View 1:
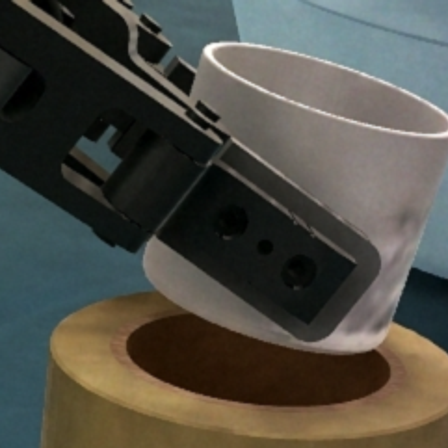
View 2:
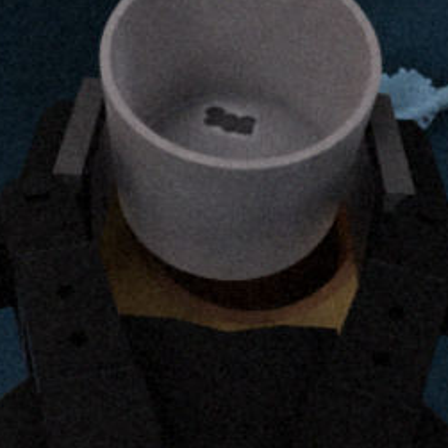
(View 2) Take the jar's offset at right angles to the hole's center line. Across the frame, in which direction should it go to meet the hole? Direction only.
right
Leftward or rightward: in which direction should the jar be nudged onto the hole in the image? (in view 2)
Rightward
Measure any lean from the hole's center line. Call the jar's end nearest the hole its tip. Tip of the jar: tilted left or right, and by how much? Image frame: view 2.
Right by 3°
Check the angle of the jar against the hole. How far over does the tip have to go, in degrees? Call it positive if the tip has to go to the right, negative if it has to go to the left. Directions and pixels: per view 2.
-3°
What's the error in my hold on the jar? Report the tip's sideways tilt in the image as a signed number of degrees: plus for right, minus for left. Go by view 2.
3°
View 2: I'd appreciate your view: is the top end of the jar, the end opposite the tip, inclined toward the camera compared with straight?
No
